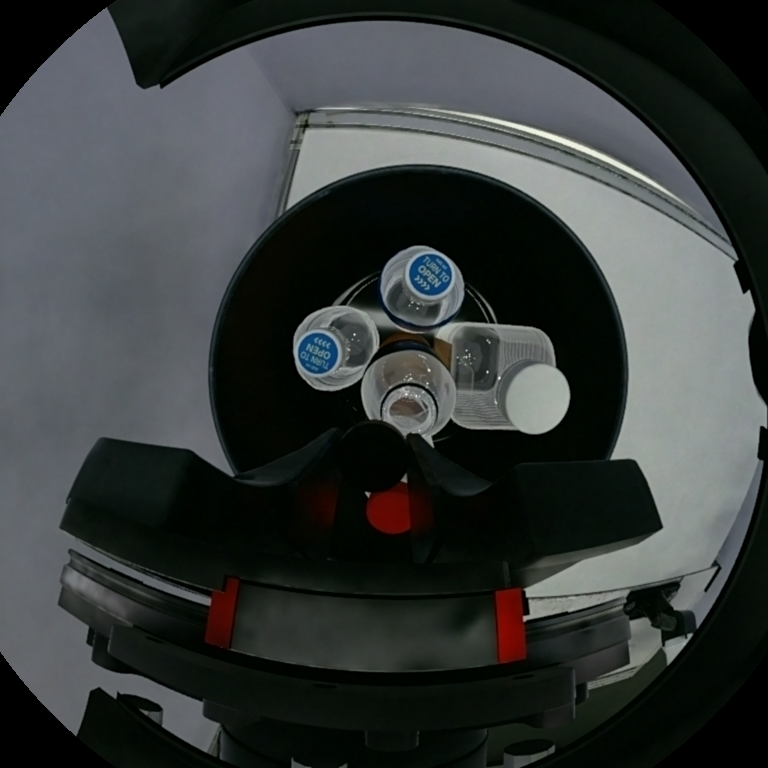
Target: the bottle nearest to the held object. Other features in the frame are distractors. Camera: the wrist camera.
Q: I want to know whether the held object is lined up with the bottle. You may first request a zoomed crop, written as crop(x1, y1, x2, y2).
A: crop(290, 350, 470, 530)
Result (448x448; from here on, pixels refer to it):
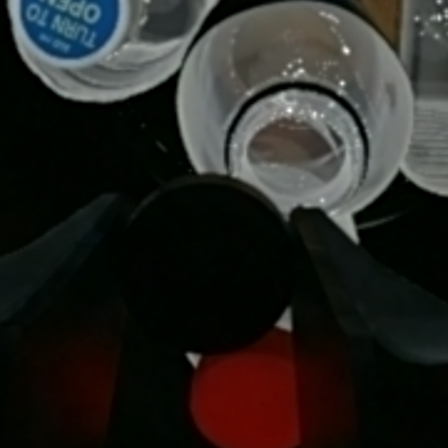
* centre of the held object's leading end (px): [208, 256]
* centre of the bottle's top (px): [296, 169]
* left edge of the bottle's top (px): [233, 161]
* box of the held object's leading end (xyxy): [123, 172, 293, 336]
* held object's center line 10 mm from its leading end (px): [206, 271]
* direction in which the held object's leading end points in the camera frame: [0.00, -0.04, 1.00]
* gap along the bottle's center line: 21 mm
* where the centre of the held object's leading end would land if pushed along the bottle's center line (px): [218, 216]

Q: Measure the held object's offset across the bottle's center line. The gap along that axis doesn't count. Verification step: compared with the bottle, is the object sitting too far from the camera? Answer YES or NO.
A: YES

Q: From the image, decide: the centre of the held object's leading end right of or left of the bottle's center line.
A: left

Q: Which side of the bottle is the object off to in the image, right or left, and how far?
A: Left, 14 mm

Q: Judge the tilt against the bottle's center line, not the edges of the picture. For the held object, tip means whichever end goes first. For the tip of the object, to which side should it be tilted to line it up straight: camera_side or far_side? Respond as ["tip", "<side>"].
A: ["tip", "camera_side"]

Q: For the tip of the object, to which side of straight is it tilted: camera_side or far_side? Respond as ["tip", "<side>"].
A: ["tip", "far_side"]

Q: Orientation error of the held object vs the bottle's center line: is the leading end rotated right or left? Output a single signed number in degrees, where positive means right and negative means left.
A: -3

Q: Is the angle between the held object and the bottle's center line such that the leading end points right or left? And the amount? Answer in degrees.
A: 3 degrees left
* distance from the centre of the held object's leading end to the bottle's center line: 18 mm
